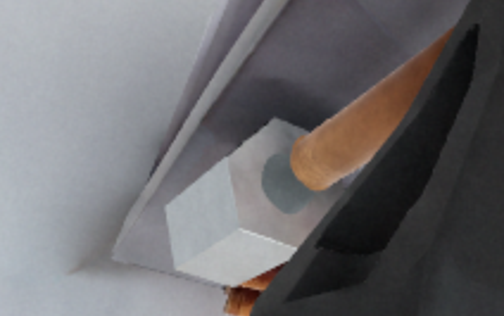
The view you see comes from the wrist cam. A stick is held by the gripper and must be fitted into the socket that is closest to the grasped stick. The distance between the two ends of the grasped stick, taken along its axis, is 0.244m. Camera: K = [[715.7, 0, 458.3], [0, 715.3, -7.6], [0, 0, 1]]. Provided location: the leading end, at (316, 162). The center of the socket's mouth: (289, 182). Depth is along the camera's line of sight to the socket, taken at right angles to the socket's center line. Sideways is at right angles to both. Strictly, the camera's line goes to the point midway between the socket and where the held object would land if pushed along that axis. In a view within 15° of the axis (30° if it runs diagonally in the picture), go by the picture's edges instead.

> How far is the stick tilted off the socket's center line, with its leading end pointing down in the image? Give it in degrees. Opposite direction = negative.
0
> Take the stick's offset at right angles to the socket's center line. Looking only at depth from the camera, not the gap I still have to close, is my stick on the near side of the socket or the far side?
It's on the far side.
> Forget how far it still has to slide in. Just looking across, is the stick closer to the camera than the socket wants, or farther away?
farther away
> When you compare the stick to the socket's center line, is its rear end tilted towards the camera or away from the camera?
towards
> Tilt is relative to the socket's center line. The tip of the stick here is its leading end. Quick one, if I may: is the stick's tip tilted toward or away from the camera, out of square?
Away
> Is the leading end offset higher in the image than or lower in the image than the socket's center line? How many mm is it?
higher, 1 mm
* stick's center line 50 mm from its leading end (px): (381, 119)
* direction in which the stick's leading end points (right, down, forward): [-0.52, 0.42, 0.74]
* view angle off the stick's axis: 25 degrees
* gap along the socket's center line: 6 mm
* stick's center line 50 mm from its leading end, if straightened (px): (394, 110)
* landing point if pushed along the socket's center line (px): (308, 167)
